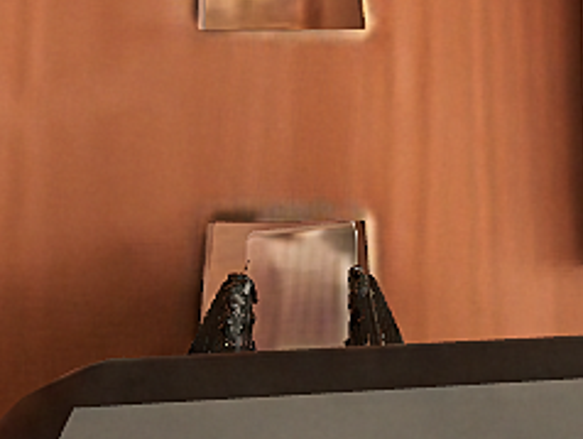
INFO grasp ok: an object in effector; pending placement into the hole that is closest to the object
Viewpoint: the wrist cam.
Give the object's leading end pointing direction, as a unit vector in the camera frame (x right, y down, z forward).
[-0.13, -0.11, 0.99]
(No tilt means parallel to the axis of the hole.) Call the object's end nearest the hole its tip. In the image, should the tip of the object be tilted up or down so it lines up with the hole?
down
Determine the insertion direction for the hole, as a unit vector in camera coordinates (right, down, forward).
[-0.15, 0.07, 0.99]
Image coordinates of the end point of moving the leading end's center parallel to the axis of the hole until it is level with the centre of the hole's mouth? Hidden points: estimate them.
(301, 301)
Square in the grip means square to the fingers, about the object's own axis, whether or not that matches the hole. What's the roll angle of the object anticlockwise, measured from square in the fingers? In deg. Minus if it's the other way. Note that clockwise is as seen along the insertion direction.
1
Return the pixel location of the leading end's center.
(301, 304)
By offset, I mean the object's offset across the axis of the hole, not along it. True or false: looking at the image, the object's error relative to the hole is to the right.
True
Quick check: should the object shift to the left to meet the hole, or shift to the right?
It should shift to the left.
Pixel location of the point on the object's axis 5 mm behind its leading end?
(300, 311)
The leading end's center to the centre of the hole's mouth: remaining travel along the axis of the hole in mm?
Hard to tell when looking along the axis: roughly 1 to 17 mm. A side view would settle it.
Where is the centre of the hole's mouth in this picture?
(286, 293)
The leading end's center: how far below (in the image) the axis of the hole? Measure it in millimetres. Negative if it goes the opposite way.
1.9
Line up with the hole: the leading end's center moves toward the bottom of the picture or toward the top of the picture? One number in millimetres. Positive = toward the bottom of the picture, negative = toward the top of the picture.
-1.9
